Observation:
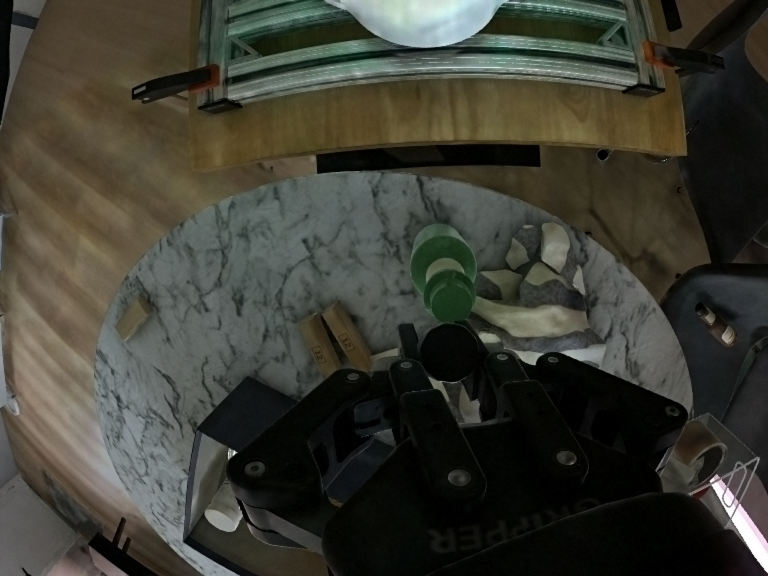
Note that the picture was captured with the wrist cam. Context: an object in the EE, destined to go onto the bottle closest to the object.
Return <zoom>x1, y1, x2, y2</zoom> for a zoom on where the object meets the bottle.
<zoom>380, 250, 530, 400</zoom>
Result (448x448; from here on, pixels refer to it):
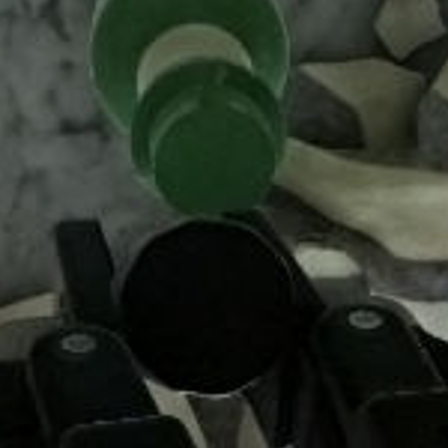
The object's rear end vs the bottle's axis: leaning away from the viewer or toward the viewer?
toward
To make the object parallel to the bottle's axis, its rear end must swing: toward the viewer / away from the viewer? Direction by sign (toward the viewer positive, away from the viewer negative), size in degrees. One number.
-23
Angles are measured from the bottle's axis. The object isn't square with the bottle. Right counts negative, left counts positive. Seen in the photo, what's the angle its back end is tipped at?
-12°
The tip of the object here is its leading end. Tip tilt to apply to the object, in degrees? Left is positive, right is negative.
-12°
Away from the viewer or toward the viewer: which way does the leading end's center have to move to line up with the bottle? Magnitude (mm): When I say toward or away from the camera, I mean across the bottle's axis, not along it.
8 mm toward
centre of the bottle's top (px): (214, 165)
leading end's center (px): (187, 307)
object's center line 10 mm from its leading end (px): (201, 308)
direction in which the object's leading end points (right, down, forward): [-0.02, 0.16, 0.99]
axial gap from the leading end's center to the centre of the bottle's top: 34 mm
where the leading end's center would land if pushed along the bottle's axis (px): (179, 219)
